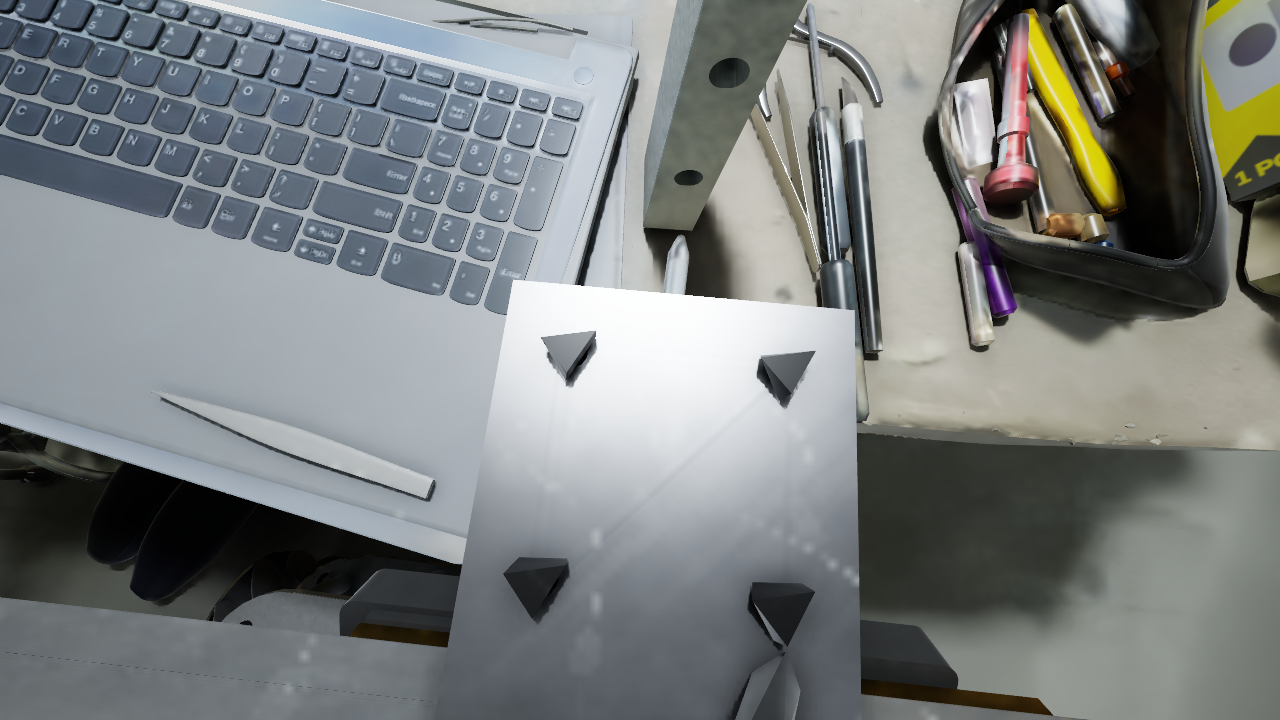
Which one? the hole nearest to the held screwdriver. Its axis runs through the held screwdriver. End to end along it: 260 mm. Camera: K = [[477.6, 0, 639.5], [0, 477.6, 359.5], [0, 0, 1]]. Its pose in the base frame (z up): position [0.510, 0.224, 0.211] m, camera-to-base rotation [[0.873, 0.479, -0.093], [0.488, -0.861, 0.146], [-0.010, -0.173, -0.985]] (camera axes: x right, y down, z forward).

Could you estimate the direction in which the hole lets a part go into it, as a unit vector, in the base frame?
[-0.47, 0.88, 0.00]
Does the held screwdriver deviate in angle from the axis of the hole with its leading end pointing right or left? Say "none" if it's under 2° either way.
Right
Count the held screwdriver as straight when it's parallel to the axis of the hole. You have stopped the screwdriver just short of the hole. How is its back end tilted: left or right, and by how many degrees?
Left, 6°
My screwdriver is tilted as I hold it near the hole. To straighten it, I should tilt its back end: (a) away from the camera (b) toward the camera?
a
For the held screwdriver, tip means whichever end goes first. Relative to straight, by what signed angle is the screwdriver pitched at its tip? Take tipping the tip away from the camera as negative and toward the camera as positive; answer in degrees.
-15°
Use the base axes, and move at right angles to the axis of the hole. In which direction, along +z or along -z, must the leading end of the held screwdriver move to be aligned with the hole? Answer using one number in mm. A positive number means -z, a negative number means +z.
0.1
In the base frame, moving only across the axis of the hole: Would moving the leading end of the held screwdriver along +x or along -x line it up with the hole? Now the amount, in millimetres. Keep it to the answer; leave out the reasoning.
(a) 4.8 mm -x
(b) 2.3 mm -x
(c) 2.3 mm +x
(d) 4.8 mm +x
c
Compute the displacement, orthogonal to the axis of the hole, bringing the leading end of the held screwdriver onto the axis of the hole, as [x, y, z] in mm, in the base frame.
[2.3, 1.2, -0.1]
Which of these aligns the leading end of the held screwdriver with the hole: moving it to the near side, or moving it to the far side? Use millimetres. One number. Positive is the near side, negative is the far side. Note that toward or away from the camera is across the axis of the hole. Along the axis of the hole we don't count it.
-0.3
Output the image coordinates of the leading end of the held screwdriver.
(681, 235)
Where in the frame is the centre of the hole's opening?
(688, 178)
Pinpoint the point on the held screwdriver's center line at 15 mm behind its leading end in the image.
(676, 268)
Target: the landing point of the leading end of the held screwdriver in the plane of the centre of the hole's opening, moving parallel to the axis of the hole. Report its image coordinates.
(681, 177)
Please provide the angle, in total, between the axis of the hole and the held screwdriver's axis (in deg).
16
